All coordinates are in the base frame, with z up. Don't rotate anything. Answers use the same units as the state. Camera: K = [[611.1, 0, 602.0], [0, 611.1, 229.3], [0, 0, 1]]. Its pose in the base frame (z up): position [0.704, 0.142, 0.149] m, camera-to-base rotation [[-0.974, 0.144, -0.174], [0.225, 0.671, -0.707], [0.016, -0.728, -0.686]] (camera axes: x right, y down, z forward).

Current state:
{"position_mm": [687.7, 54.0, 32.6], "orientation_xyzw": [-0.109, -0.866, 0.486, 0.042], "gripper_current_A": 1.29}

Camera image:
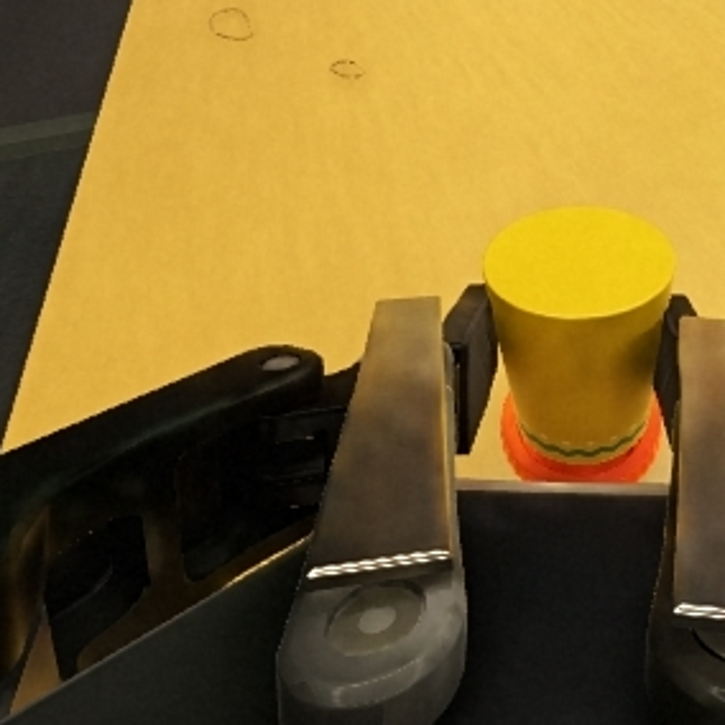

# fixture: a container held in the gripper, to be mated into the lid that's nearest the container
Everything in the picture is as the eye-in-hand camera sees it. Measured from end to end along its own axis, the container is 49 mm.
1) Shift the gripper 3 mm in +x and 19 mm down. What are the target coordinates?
[690.7, 54.0, 13.6]
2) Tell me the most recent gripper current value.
1.29 A
